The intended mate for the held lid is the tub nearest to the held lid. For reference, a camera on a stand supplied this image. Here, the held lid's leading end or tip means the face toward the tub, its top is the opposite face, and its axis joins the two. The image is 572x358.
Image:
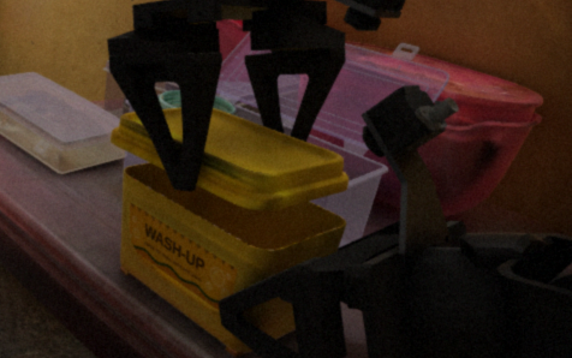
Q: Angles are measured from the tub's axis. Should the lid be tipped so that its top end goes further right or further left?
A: right
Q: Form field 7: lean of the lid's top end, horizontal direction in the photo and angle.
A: Left, 2°
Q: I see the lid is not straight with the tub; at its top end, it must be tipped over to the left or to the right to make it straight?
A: It must be tipped to the right.
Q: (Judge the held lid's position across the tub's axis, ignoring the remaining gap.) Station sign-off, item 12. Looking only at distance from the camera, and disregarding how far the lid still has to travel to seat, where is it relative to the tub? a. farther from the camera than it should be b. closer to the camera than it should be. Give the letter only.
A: a
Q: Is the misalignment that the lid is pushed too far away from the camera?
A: Yes
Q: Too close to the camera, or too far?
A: Too far.
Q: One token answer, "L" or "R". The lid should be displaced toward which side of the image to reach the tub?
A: R
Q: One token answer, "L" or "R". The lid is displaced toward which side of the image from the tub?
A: L
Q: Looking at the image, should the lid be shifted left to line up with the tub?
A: No
